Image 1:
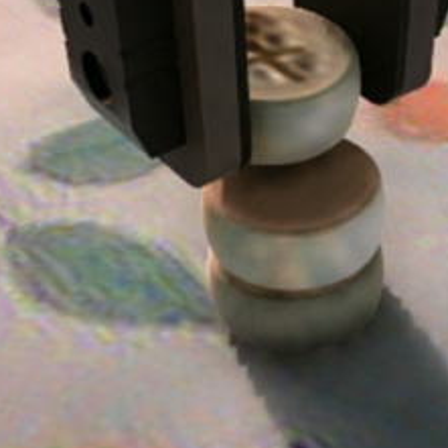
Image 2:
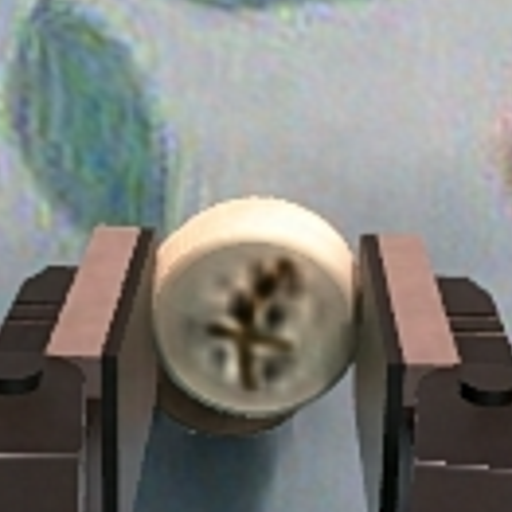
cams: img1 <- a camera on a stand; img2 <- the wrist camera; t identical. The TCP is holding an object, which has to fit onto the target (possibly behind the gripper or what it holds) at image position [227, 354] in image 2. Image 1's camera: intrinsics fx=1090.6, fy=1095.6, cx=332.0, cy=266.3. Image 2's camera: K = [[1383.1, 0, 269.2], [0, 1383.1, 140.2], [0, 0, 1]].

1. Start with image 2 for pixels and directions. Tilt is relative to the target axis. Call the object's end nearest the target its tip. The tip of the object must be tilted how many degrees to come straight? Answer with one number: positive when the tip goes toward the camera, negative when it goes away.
-5.2°

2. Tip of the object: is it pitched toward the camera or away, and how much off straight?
Toward, 5.2°

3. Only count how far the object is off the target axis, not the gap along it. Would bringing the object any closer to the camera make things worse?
Yes

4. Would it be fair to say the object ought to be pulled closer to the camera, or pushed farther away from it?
pushed

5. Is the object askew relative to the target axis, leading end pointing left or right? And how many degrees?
left, 1.3°

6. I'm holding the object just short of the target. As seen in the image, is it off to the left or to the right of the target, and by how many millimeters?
To the right, 3 mm

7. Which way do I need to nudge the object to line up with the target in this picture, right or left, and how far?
Left, 3 mm

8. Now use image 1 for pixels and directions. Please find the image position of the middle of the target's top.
[292, 176]

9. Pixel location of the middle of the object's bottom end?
[266, 112]

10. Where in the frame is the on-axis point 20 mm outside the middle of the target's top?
[286, 42]

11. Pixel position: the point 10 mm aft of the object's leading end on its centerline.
[268, 50]

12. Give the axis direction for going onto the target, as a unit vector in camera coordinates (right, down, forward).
[0.01, 0.74, 0.67]

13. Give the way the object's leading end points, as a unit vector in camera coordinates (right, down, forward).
[-0.06, 0.70, 0.71]

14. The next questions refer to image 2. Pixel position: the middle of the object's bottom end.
[258, 287]

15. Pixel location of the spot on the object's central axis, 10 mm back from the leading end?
[255, 328]

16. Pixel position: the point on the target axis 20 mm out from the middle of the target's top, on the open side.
[215, 432]

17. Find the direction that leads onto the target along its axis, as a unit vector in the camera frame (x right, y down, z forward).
[0.03, -0.27, 0.96]

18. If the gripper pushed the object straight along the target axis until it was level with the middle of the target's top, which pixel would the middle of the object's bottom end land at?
[259, 276]

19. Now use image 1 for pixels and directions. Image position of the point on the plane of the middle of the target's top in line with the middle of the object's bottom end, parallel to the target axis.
[268, 132]
